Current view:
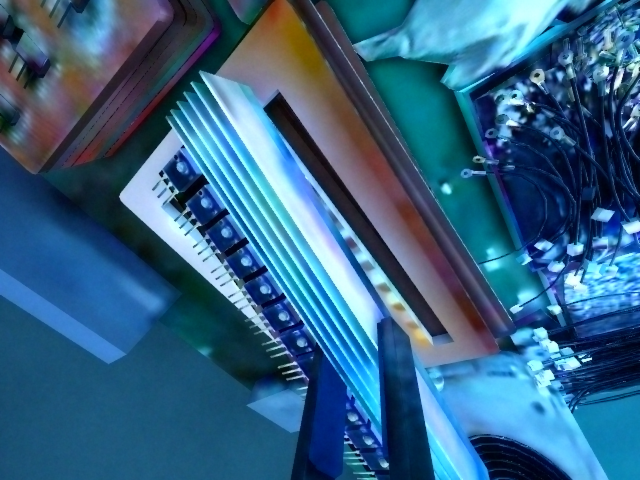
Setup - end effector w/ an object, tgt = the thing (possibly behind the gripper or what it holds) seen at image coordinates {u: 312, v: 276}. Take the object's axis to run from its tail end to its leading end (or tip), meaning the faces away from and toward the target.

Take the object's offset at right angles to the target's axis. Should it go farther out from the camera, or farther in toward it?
Farther out from the camera, 18.7 mm.
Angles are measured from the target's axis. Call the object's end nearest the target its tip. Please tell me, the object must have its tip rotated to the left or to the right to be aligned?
To the left.
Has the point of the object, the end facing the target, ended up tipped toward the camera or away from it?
Away from it
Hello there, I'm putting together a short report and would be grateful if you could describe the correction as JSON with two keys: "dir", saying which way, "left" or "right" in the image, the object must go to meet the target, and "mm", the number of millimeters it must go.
{"dir": "left", "mm": 18.8}
